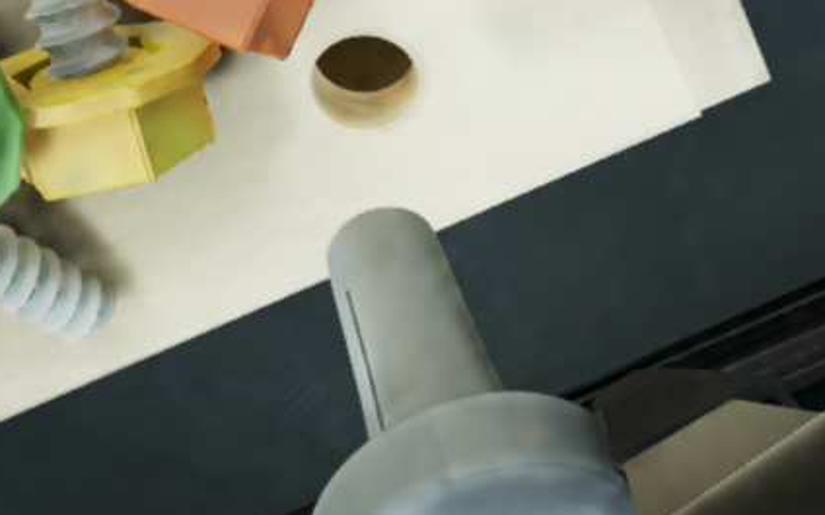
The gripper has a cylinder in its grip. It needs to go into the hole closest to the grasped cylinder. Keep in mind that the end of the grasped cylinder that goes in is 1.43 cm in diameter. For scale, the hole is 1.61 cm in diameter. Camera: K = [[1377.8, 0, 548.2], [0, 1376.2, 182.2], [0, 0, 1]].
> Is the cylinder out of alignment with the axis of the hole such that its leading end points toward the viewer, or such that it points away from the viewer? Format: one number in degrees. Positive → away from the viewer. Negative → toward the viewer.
0

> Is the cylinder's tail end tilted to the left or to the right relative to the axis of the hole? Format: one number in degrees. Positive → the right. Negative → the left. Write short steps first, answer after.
Leading end at (381, 251)
30 mm back along its center line: (437, 412)
If it were straight, that would be at (388, 416)
The difference has a component of 49.2 px to the right
At about 9.35 px/mm, that's 49.2 / 9.35 = 5.3 mm
Its tail end leans asin(5.3 / 30) = 10° that way, so its leading end points to the left
So: 10

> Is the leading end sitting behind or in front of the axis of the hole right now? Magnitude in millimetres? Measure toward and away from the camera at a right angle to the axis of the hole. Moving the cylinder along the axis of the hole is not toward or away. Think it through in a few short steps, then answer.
Leading end at (381, 251), hole at (364, 83)
Gap along the axis ≈ 42.1 mm
Pushed straight in, it lands at (375, 86)
Its miss has a component of 3.3 px away from the viewer
Scale that way ≈ 5.82 px/mm
Offset = 3.3 / 5.82 = 0.6 mm
So: 0.6 mm behind

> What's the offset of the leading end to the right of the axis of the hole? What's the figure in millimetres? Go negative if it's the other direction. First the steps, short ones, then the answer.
Leading end at (381, 251), hole at (364, 83)
Gap along the axis ≈ 42.1 mm
Pushed straight in, it lands at (375, 86)
Its miss has a component of 11.0 px to the right
Scale that way ≈ 6.71 px/mm
Offset = 11.0 / 6.71 = 1.6 mm
So: 1.6

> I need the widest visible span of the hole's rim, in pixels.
109

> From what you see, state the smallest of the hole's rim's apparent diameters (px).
94

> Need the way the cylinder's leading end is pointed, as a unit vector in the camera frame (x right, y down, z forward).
[-0.29, -0.54, 0.79]
